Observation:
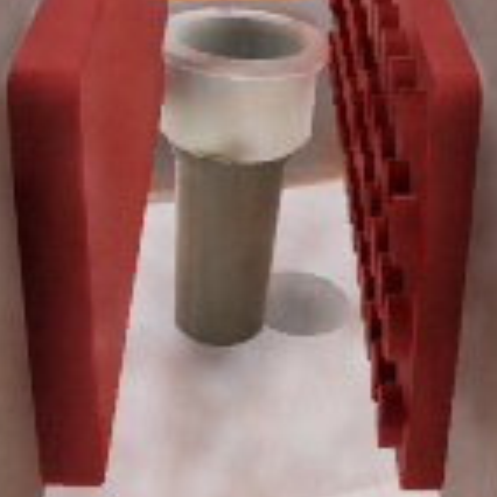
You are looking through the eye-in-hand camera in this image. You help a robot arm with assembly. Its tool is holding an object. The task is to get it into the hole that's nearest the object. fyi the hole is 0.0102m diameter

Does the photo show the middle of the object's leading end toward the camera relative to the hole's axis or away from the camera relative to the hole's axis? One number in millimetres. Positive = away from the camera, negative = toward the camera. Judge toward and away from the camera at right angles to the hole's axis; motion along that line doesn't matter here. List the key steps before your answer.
Leading end at [218, 325], hole at [297, 302]
Gap along the axis ≈ 1.1 mm
Pushed straight in, it lands at [217, 334]
Its miss has a component of 43.0 px toward the camera
Scale that way ≈ 6.55 px/mm
Offset = 43.0 / 6.55 = 6.6 mm
Final answer: -6.6
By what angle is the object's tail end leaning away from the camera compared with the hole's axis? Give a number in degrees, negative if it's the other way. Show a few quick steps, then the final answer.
Leading end at [218, 325]
20 mm back along its center line: [234, 120]
If it were straight, that would be at [240, 133]
The difference has a component of 13.5 px away from the camera
At about 5.93 px/mm, that's 13.5 / 5.93 = 2.3 mm
Its tail end leans asin(2.3 / 20) = 7° that way, so its leading end points toward the camera
Final answer: +7
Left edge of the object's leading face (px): [172, 320]
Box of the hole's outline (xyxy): [244, 271, 350, 335]
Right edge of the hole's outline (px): [351, 309]
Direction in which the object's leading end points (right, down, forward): [-0.08, 0.89, 0.45]
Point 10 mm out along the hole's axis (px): [311, 214]
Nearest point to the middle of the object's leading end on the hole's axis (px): [299, 293]
